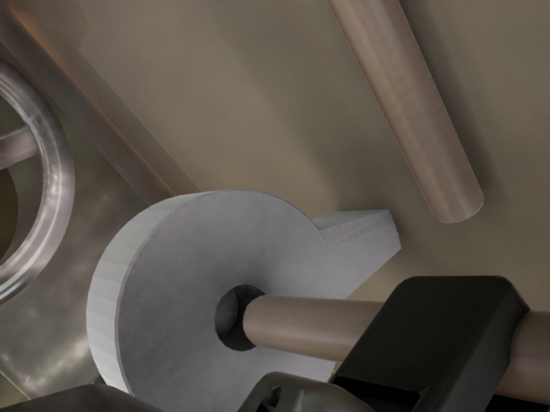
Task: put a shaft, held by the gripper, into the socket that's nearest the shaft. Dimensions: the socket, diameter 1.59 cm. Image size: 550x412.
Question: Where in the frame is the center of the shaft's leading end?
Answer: [263, 320]
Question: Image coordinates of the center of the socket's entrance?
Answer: [244, 317]
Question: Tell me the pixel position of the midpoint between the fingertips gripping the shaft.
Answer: [492, 325]
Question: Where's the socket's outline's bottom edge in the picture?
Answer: [235, 351]
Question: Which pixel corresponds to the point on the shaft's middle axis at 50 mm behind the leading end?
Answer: [420, 340]
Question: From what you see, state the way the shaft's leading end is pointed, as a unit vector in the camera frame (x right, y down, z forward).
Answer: [-0.53, 0.10, 0.84]
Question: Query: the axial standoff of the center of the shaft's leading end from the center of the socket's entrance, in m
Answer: 0.006 m
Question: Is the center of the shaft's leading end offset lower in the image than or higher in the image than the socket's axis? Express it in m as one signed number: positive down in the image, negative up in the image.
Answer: 0.000
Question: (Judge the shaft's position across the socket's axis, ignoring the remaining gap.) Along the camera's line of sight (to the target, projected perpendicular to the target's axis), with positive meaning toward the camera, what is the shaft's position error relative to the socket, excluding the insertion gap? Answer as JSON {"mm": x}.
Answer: {"mm": -2}
